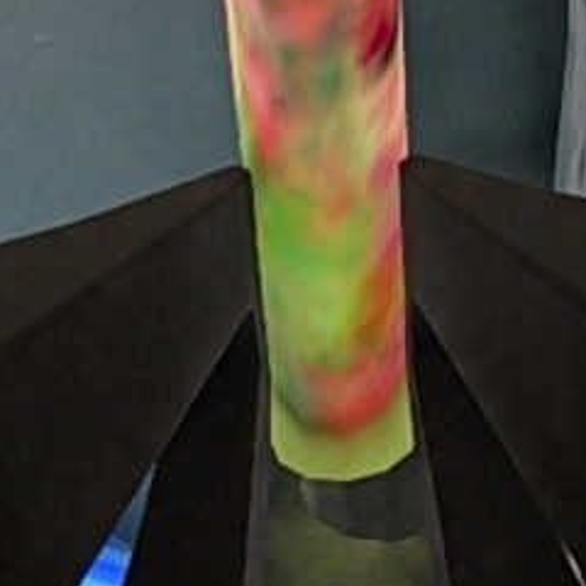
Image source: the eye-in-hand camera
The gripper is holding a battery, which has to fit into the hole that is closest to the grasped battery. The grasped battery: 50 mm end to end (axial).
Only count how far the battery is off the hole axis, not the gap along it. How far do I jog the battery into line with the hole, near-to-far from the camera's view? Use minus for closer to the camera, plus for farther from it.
-1.6 mm
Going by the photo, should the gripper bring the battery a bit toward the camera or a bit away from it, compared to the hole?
A bit toward the camera, 1.6 mm.
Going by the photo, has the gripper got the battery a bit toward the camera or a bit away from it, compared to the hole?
A bit away from the camera, 1.6 mm.
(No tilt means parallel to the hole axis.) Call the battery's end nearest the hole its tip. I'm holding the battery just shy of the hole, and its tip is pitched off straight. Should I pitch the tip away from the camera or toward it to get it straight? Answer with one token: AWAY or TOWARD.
AWAY
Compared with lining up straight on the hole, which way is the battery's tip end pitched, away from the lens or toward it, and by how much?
Toward the lens, 3°
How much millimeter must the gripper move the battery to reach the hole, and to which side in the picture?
3.7 mm to the right
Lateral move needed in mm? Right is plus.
3.7 mm
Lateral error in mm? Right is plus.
-3.7 mm
